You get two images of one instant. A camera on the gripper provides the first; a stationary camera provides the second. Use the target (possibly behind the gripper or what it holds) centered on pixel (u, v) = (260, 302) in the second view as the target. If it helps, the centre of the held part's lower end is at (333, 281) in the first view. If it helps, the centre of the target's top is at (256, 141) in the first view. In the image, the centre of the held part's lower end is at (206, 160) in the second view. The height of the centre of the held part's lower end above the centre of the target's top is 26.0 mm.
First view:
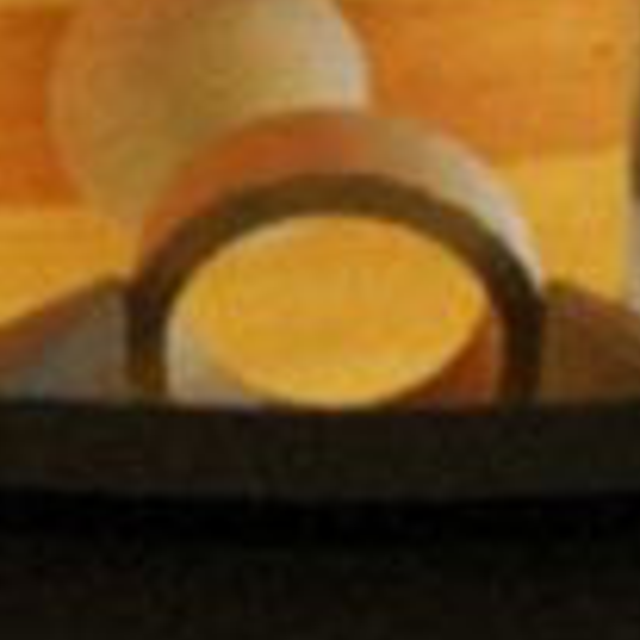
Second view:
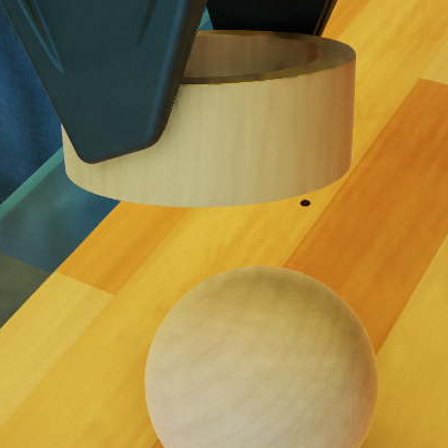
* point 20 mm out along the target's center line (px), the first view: (312, 188)
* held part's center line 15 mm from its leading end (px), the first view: (334, 357)
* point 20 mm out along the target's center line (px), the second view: (261, 209)
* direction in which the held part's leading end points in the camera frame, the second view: [0.04, 0.91, 0.40]
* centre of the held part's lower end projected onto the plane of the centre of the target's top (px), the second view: (213, 285)
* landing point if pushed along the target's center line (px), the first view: (258, 210)

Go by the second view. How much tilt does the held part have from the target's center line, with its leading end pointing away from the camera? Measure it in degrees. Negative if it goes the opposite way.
-22

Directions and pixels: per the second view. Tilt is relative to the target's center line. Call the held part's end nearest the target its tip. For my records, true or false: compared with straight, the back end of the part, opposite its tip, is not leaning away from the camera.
False

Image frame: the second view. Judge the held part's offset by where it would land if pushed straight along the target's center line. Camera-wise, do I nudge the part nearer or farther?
nearer

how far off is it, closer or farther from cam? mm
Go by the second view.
farther, 4.1 mm

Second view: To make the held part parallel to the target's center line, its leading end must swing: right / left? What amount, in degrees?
right, 1°

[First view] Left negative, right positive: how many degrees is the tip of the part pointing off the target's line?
19°

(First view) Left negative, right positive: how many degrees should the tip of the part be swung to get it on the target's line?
-19°
